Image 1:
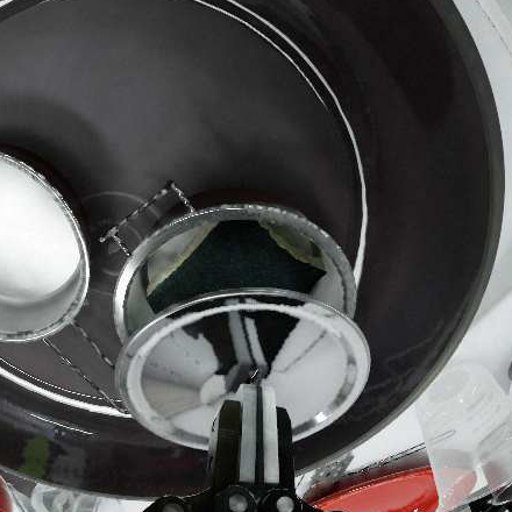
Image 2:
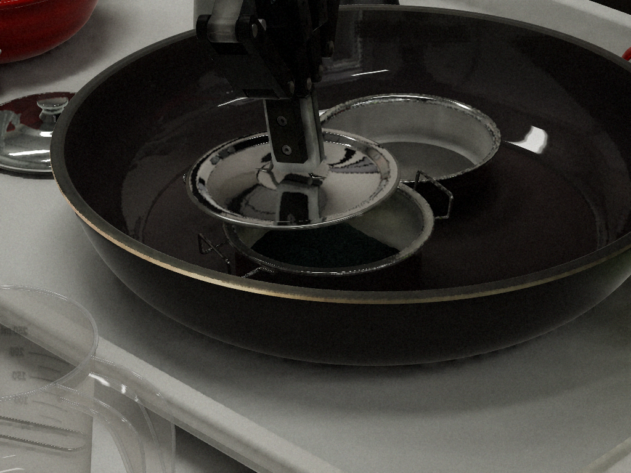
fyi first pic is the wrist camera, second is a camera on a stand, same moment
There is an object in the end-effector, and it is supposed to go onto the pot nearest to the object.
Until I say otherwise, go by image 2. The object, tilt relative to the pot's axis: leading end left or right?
Right
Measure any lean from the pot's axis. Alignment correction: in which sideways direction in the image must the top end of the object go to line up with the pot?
Right
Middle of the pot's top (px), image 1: (237, 321)
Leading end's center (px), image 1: (244, 385)
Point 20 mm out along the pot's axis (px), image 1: (241, 357)
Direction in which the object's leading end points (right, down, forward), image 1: [0.00, -0.64, 0.77]
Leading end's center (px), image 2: (293, 181)
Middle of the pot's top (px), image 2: (328, 218)
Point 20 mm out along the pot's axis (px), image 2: (328, 180)
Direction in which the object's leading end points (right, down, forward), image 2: [0.05, 0.87, 0.49]
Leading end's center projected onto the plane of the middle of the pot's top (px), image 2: (294, 218)
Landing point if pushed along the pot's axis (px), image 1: (240, 349)
